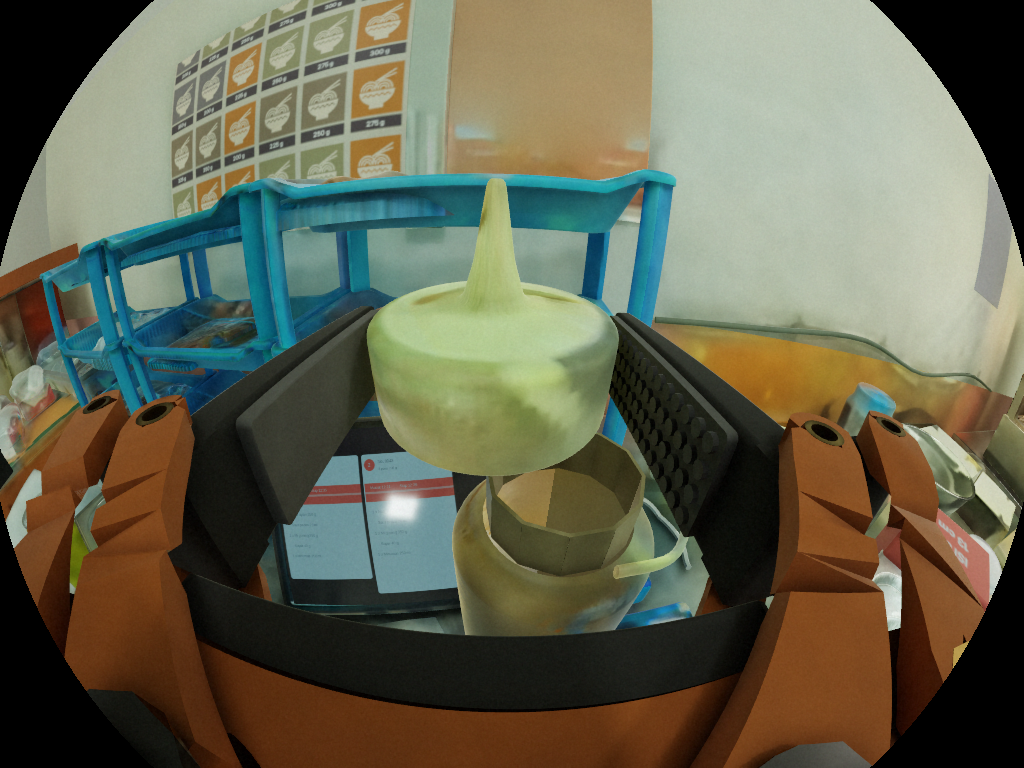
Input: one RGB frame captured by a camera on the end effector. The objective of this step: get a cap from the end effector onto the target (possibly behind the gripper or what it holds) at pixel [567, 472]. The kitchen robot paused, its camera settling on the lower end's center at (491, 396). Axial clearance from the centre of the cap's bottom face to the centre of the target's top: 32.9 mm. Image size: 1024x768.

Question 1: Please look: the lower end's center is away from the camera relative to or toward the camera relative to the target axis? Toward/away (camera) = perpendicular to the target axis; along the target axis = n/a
Toward

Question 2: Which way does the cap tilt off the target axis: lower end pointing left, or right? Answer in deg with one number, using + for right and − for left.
0

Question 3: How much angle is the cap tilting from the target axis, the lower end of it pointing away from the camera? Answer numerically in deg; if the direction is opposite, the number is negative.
3

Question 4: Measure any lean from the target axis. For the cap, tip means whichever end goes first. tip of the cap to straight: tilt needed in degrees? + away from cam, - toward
-3°
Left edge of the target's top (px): (486, 464)
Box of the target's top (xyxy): [486, 425, 645, 537]
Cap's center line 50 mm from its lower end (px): (495, 217)
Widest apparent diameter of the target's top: 161 px
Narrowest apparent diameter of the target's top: 108 px
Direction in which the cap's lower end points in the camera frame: [-0.04, 0.85, 0.53]
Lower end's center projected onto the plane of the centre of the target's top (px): (490, 478)
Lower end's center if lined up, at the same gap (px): (581, 392)
